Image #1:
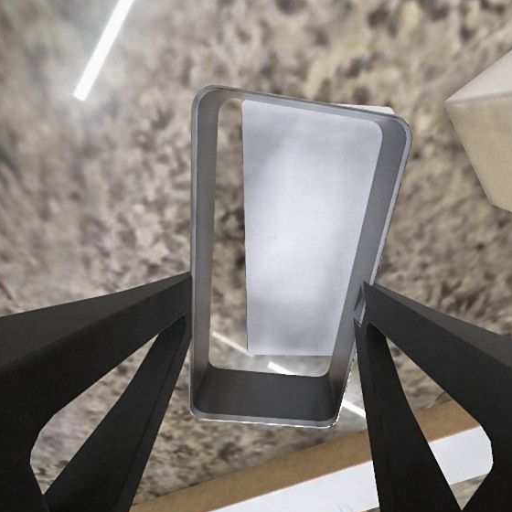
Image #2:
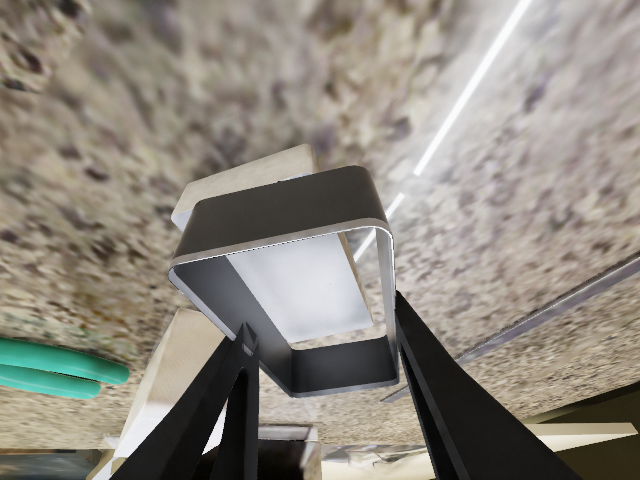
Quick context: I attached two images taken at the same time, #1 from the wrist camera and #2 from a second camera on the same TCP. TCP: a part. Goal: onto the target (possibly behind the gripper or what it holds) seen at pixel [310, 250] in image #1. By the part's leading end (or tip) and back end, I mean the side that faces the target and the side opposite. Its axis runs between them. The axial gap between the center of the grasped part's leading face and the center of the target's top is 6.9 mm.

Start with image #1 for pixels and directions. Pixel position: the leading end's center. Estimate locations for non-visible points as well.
(283, 263)

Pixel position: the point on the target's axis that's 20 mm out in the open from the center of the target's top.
(314, 274)

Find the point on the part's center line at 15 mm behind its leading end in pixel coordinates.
(282, 283)

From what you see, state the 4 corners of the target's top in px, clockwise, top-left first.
(240, 96), (397, 106), (358, 357), (245, 355)

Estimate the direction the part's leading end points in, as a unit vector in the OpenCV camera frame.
[-0.04, -0.37, 0.93]

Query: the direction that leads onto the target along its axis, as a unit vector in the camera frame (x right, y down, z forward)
[-0.04, -0.37, 0.93]

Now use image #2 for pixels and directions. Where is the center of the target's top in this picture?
(297, 285)

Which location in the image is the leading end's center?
(317, 290)

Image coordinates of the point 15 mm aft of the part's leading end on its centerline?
(319, 324)

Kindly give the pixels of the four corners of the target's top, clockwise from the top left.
(165, 215), (313, 167), (375, 326), (288, 344)

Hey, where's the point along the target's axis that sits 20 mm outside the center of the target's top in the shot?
(297, 328)

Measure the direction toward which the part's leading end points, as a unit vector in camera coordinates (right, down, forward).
[-0.06, -0.70, 0.71]

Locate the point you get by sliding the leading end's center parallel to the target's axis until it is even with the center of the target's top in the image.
(316, 276)

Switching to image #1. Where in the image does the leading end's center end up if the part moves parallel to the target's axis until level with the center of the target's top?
(283, 256)

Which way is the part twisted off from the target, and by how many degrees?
Clockwise, 5°

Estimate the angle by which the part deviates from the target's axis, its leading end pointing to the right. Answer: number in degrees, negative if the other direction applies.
0

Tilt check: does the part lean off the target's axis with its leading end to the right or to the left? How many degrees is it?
0 degrees

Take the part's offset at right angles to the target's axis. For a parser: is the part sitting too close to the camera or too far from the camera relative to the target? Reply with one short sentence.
It is too far from the camera.

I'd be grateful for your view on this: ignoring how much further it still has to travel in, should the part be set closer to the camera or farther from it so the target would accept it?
closer
